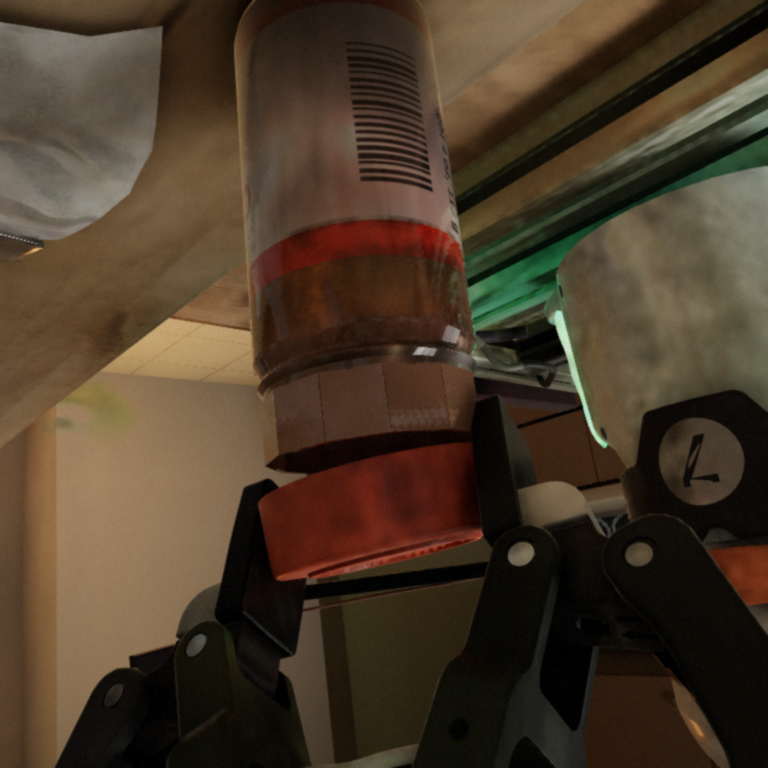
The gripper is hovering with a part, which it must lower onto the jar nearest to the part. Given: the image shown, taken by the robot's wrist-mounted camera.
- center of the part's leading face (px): [379, 478]
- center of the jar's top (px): [376, 454]
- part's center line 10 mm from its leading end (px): [389, 521]
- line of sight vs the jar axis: 81°
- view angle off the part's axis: 81°
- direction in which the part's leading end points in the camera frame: [-0.23, -0.93, 0.28]
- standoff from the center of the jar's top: 5.0 mm
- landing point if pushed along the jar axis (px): [376, 457]

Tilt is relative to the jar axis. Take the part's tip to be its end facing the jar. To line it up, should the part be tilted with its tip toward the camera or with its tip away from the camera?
Tilt it 2° with its tip toward the camera.

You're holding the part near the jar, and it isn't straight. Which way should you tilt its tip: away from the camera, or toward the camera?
toward

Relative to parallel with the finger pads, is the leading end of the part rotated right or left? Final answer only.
right

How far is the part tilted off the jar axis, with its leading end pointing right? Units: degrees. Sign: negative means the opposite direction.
-6

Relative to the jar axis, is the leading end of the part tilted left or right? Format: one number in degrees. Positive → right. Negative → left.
-6

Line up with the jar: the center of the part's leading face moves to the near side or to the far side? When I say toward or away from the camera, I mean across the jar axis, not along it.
near side

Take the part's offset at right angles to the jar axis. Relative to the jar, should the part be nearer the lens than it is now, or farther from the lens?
Nearer
